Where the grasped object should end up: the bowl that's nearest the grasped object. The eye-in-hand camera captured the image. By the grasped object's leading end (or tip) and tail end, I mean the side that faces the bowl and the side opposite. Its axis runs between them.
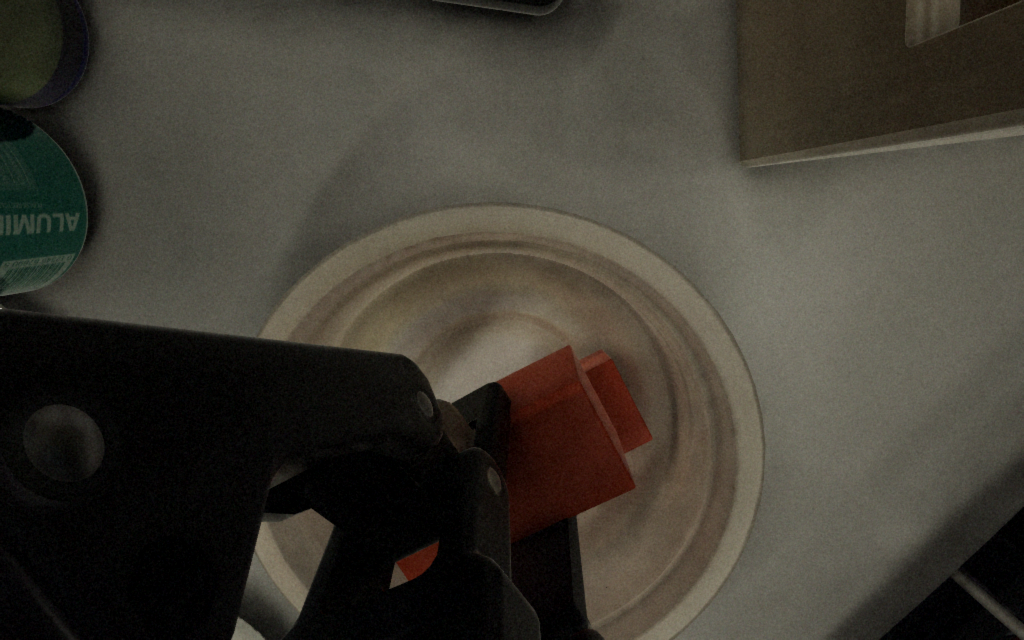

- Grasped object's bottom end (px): (498, 435)
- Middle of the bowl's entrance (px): (492, 475)
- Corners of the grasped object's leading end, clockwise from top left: (382, 437), (570, 343), (617, 433), (433, 519)
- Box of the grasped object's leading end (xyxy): [382, 343, 617, 519]
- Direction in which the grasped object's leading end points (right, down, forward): [0.03, -0.23, 0.97]
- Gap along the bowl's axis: 2 mm
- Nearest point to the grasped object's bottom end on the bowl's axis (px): (492, 479)
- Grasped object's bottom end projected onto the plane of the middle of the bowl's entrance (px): (499, 432)
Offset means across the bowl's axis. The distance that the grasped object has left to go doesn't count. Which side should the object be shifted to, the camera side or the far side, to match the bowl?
The far side, 14 mm.
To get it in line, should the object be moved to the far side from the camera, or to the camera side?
To the far side from the camera, 14 mm.
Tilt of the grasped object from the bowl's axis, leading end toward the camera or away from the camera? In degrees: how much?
Toward, 1.0°
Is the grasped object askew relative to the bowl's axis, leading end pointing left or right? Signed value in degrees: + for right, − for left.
0.3
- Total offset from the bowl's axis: 14 mm
